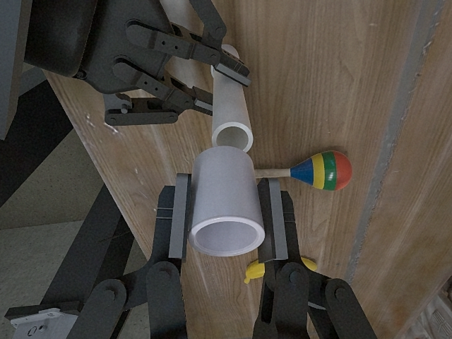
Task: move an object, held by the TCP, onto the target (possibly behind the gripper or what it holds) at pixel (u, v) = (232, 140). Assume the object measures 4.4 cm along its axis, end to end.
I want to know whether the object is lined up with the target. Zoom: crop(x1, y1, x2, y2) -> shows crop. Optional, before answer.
crop(110, 80, 280, 250)
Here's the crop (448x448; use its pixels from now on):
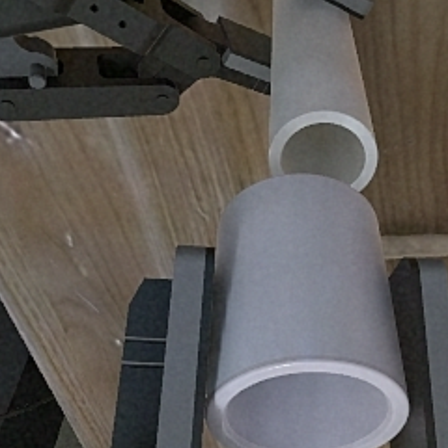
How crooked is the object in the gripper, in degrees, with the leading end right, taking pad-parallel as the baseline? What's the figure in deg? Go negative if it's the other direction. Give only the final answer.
0.5
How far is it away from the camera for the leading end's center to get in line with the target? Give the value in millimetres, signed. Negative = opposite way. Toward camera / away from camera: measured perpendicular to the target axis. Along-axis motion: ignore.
-0.4
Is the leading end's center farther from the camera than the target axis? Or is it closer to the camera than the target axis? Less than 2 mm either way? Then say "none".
none
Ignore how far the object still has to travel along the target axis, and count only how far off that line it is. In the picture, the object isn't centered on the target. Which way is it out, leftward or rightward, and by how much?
Leftward, 6.9 mm
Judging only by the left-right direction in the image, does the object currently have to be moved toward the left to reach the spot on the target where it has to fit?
No
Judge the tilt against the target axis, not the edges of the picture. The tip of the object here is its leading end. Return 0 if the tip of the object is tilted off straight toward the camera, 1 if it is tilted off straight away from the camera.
0
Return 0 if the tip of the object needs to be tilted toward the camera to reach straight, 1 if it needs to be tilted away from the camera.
1
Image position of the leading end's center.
(298, 233)
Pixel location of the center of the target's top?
(323, 160)
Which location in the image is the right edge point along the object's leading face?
(377, 227)
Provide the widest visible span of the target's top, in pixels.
110 px
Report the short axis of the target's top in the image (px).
93 px
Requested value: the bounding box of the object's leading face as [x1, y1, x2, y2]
[218, 172, 377, 284]
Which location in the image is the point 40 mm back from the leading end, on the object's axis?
(306, 399)
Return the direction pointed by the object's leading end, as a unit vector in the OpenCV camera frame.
[-0.05, -0.71, 0.70]
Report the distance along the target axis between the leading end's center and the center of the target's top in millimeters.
28.0 mm
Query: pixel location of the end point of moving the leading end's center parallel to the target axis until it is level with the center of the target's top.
(295, 163)
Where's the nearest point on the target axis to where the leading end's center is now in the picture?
(330, 229)
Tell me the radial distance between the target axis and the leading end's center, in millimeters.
6.9 mm
